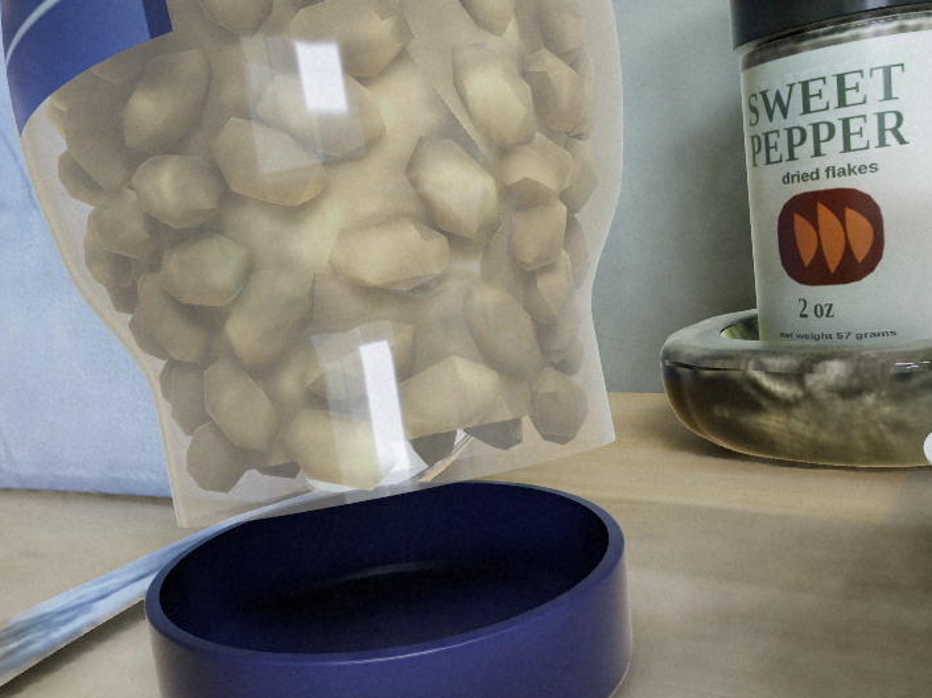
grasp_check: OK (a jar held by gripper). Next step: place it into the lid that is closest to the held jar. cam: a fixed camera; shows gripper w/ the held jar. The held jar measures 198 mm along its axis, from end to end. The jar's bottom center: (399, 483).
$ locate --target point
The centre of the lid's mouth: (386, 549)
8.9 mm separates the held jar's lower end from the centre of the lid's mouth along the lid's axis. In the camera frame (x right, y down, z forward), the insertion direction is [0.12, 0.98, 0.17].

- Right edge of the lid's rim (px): (603, 518)
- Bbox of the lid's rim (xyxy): [159, 482, 609, 653]
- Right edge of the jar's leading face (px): (609, 441)
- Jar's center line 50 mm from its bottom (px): (333, 141)
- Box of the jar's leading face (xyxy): [178, 442, 616, 529]
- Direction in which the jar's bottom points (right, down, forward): [0.19, 0.98, -0.07]
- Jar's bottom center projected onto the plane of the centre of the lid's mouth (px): (407, 543)
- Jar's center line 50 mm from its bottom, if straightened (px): (352, 119)
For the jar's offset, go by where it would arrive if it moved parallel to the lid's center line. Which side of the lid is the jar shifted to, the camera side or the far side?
The far side, 1 mm.
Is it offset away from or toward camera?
Away
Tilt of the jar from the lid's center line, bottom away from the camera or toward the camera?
Toward
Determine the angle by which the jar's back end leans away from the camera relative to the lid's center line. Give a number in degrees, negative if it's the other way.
+14
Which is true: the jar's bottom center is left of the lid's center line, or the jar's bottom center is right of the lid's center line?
Right
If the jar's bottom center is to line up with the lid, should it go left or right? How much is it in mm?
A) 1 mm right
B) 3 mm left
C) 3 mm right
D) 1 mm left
B
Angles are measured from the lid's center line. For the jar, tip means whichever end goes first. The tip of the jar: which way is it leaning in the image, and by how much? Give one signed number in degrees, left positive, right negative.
-3°
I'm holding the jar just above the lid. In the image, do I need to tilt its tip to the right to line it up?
No
